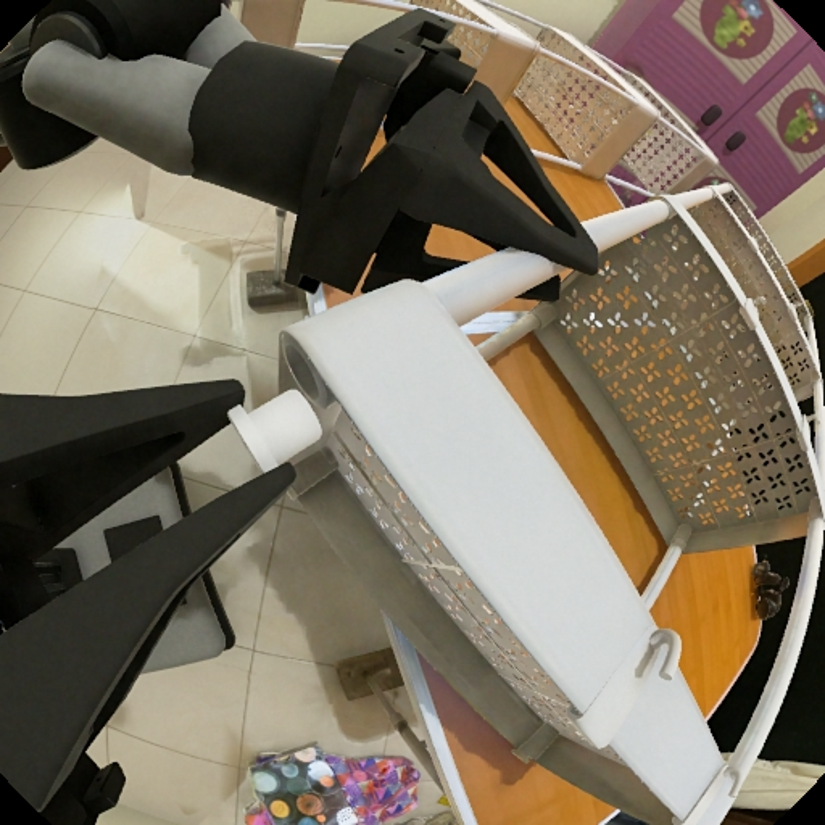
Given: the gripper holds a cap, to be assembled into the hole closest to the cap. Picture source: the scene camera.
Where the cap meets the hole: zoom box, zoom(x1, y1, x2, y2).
zoom(180, 300, 400, 520)
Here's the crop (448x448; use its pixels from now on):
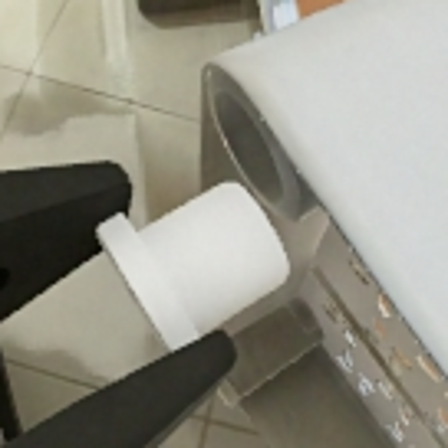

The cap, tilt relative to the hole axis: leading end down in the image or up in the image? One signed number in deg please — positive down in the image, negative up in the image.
0

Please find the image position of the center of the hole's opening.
[248, 148]

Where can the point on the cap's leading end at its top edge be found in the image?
[230, 177]

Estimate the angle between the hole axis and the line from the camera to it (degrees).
75

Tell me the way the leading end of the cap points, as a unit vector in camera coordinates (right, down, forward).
[0.75, -0.50, 0.42]

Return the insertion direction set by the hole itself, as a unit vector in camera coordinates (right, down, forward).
[0.75, -0.50, 0.44]

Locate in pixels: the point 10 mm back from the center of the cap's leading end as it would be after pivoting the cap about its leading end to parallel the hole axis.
[183, 275]

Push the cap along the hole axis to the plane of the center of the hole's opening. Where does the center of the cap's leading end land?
[279, 217]
